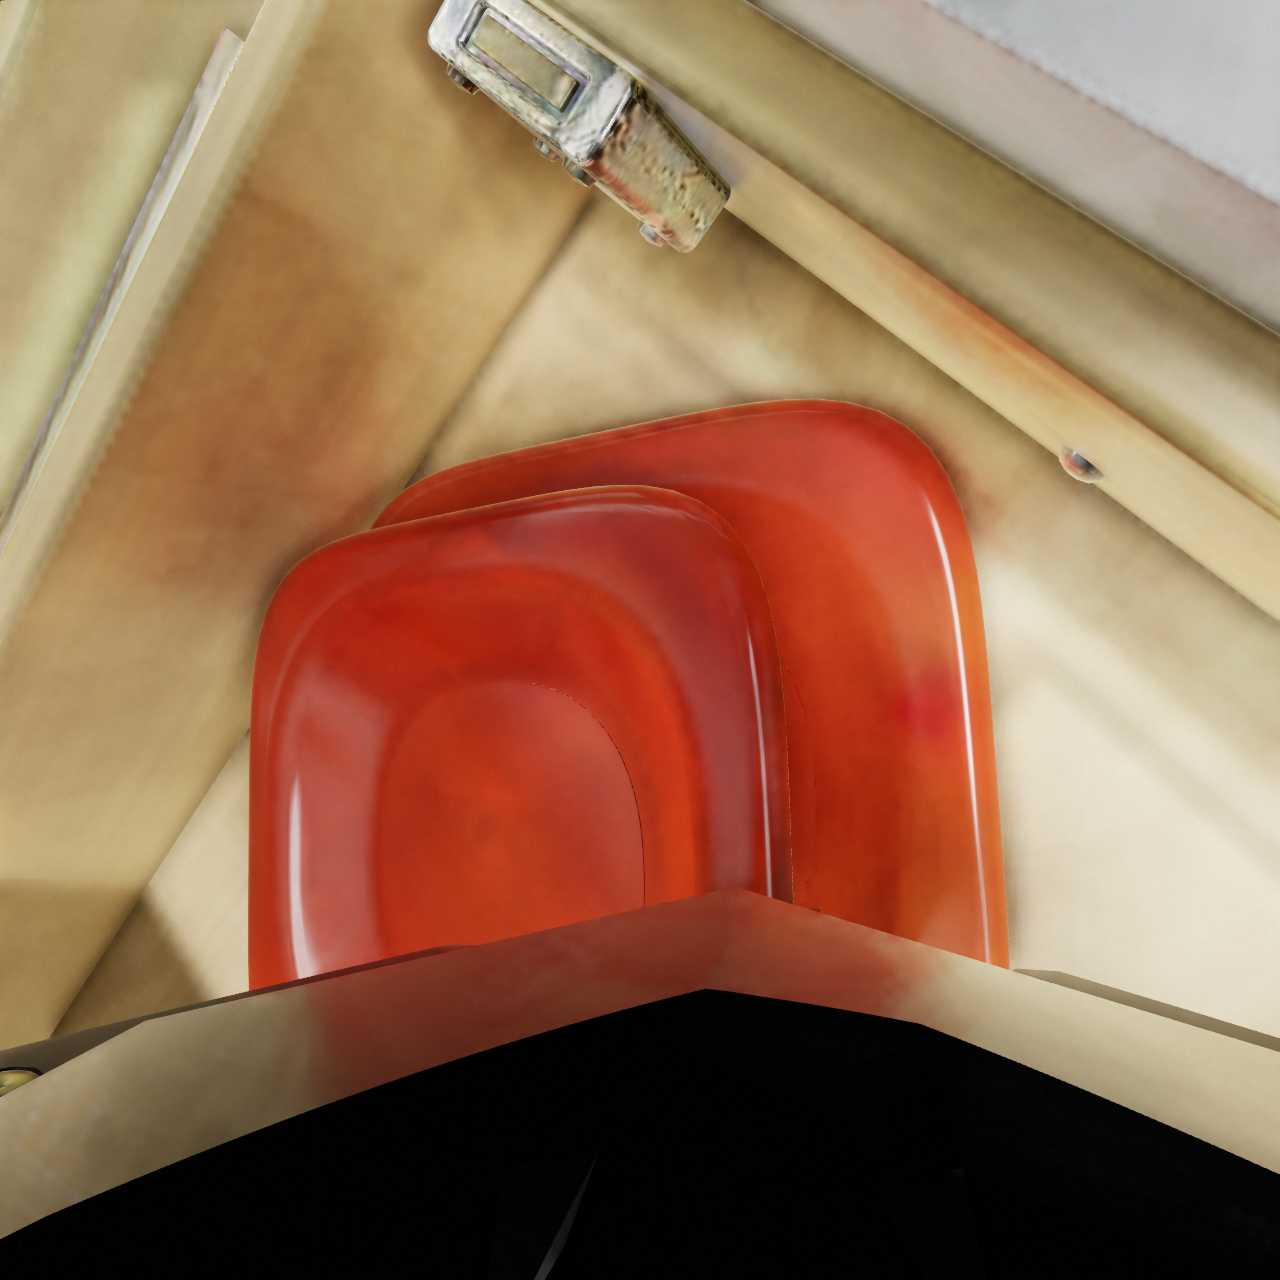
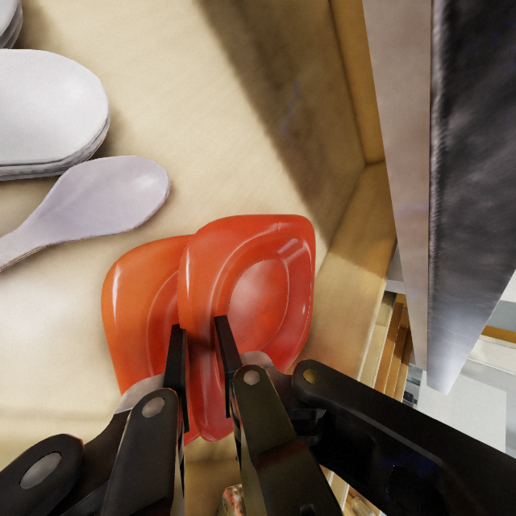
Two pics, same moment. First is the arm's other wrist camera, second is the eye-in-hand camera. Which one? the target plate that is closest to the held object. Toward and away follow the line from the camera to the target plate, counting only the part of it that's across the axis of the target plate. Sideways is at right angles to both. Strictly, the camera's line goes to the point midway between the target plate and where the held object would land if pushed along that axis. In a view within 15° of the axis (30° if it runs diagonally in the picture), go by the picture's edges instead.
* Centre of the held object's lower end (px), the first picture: (500, 858)
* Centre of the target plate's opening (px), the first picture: (610, 785)
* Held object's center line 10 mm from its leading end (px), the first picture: (467, 865)
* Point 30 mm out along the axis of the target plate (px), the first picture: (532, 809)
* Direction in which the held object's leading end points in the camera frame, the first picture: [0.57, 0.05, 0.82]
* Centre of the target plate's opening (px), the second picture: (235, 325)
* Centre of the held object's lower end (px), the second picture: (262, 304)
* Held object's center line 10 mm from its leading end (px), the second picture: (271, 307)
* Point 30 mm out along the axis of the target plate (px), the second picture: (259, 340)
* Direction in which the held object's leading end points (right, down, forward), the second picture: [-0.76, -0.13, 0.64]
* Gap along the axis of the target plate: 11.9 mm
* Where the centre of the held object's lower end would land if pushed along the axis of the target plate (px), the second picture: (253, 300)
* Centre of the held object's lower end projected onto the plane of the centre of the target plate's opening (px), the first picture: (531, 847)
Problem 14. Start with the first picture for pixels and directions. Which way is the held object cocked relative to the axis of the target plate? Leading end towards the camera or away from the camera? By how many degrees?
5° towards
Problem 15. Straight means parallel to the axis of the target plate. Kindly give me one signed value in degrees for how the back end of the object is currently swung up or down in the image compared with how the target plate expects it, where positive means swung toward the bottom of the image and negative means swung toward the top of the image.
-5°
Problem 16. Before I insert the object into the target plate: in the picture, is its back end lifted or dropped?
Lifted
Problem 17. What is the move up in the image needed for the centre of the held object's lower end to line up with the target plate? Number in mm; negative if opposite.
7.3
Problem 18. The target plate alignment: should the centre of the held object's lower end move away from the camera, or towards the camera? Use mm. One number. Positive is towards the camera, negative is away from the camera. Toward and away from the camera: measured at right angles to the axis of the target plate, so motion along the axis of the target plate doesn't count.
25.3
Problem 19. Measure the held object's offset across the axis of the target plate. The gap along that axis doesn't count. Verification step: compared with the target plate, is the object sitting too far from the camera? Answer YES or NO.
YES
